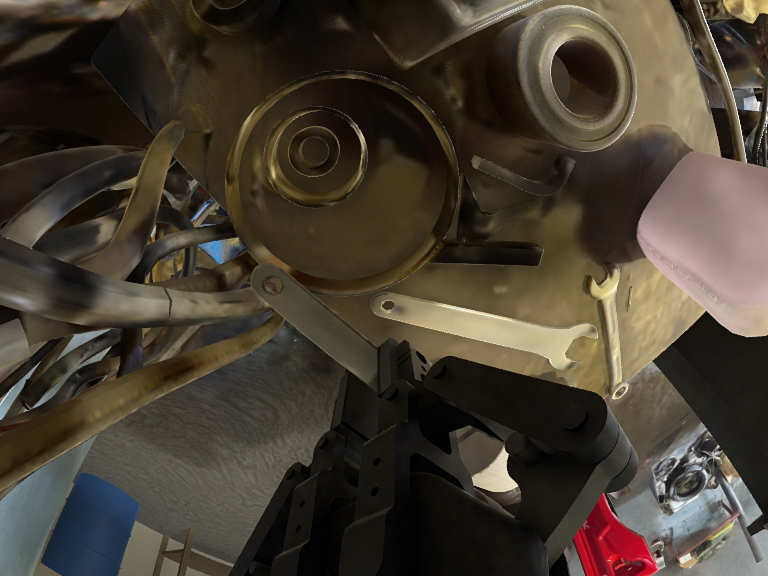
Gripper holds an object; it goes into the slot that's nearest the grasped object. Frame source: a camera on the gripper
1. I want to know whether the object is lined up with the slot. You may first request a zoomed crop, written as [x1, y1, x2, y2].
[310, 300, 580, 570]
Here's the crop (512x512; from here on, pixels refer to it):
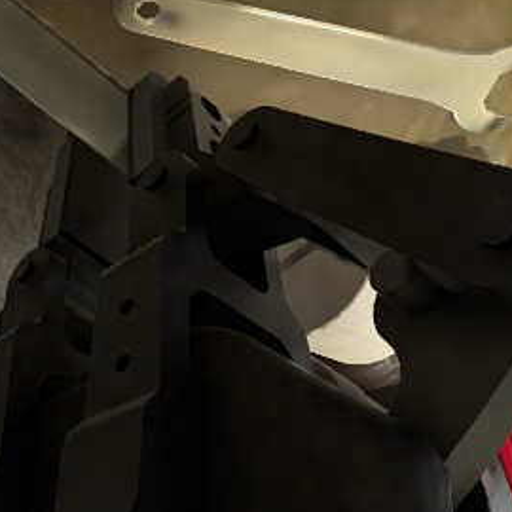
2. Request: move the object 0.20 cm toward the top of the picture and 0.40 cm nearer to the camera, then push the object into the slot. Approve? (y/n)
No. That move goes the wrong way. Tilt the object's back end 5 deg toward the bottom of the picture, pivoting on its leading end. Roll it 9 deg clockwise, as seen from its back end. Shift the object 0.20 cm toward the top of the picture and 0.40 cm further from the camera. Then guide it straight in.
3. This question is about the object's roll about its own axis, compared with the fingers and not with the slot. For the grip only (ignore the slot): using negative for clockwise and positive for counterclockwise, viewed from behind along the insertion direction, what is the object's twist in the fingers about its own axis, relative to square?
7°
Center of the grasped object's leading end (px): (293, 255)
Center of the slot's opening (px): (301, 252)
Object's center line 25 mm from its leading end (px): (240, 217)
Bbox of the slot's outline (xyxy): [264, 220, 341, 282]
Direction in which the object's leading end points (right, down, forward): [0.69, 0.64, 0.34]
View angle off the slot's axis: 43 deg
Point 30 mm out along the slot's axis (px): (235, 216)
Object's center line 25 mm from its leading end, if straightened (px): (235, 225)
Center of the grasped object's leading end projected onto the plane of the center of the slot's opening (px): (307, 263)
